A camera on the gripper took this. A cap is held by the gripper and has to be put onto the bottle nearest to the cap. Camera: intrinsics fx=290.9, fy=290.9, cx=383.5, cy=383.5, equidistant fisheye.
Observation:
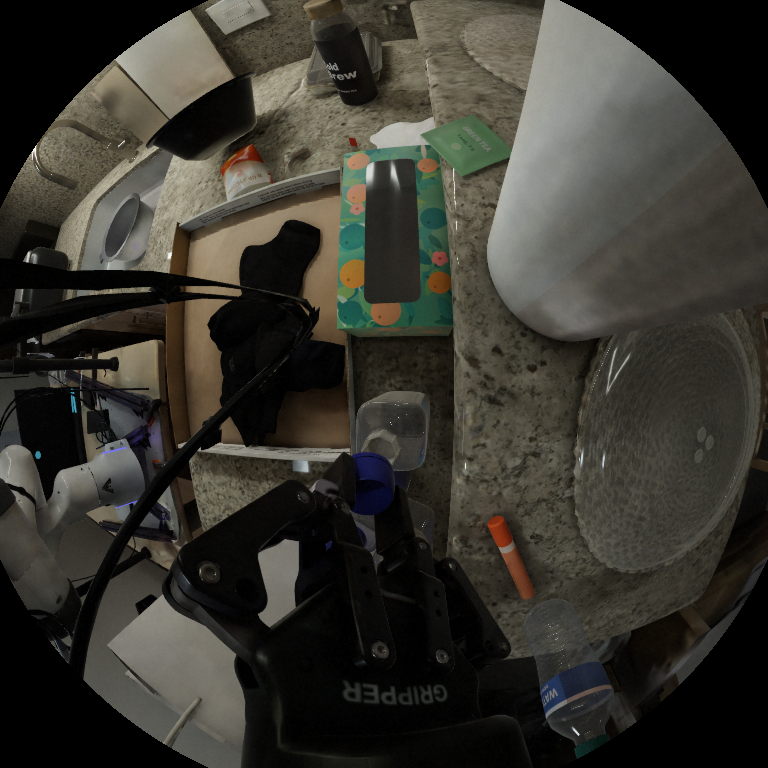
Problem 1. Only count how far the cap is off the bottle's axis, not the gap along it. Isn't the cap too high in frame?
No

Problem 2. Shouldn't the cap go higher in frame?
Yes

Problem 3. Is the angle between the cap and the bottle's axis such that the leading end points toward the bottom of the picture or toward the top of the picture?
Up

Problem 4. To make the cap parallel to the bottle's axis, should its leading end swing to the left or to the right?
Right

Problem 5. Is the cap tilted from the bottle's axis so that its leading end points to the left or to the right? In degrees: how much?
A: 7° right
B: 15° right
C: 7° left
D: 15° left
D
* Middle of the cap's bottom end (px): (366, 474)
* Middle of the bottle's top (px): (378, 453)
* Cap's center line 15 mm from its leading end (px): (367, 490)
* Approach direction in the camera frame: [0.18, -0.05, 0.98]
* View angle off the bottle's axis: 20°
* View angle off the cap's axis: 37°
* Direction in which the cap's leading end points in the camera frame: [-0.09, -0.32, 0.94]
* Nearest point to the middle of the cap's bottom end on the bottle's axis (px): (366, 470)
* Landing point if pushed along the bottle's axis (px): (378, 455)
